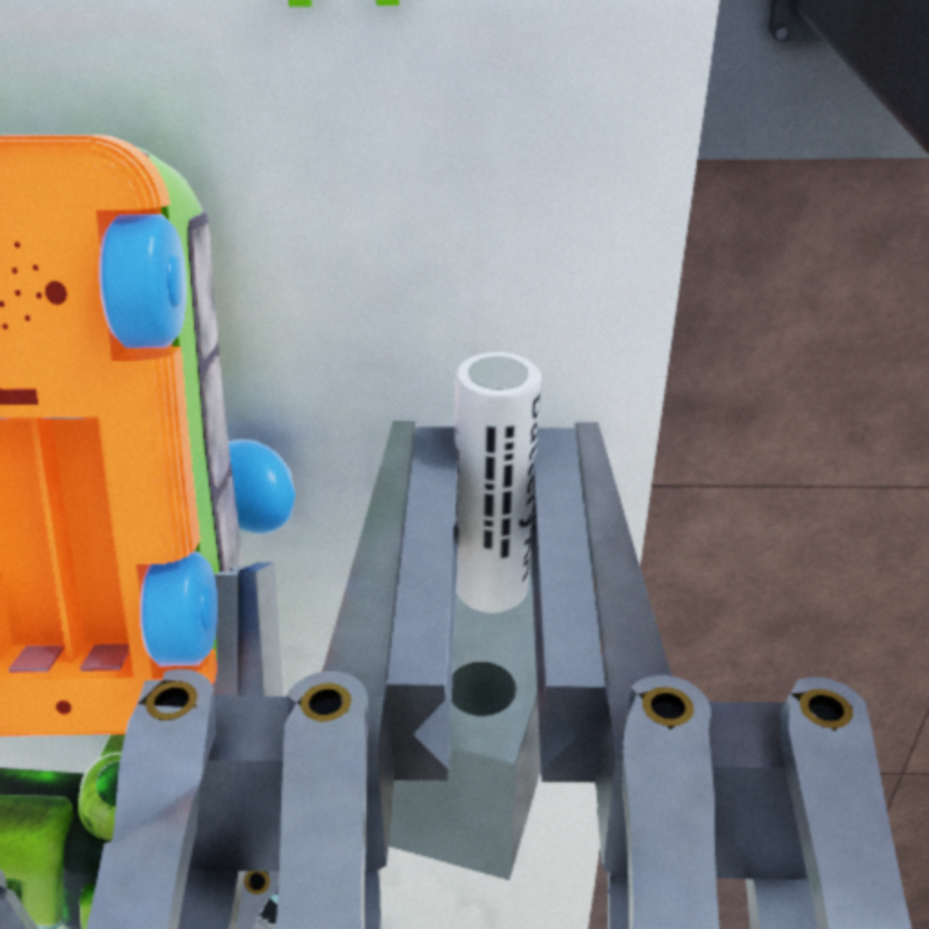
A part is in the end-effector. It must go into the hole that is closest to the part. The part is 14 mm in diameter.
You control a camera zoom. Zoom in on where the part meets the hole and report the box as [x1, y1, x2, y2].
[250, 380, 720, 850]
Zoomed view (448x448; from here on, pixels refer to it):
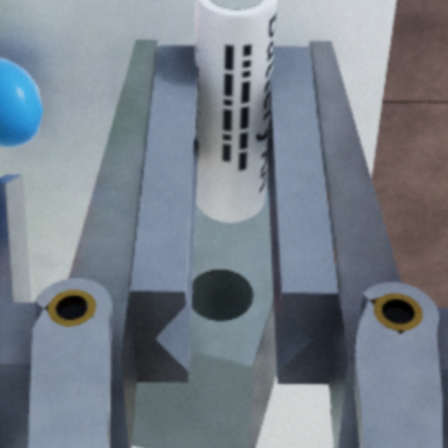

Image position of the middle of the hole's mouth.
(220, 294)

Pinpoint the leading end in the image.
(229, 203)

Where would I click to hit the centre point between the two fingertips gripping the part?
(232, 92)

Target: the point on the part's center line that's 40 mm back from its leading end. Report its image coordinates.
(234, 41)

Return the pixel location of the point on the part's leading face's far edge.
(230, 180)

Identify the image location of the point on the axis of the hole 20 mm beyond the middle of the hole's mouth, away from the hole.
(221, 233)

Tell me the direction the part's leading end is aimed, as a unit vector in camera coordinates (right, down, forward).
[-0.01, 0.79, 0.61]

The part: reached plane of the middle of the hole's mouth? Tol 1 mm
No

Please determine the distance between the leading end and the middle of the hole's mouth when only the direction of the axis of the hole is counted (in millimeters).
33.9 mm

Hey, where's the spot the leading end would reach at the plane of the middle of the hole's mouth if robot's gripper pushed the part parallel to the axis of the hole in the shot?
(227, 311)

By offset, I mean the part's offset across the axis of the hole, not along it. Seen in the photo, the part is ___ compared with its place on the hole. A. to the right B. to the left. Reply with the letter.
A

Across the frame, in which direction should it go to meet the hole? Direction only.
left

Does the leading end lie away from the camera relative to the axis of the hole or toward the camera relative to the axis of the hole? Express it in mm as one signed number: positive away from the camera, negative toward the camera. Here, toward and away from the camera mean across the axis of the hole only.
-4.8

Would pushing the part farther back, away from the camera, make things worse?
No
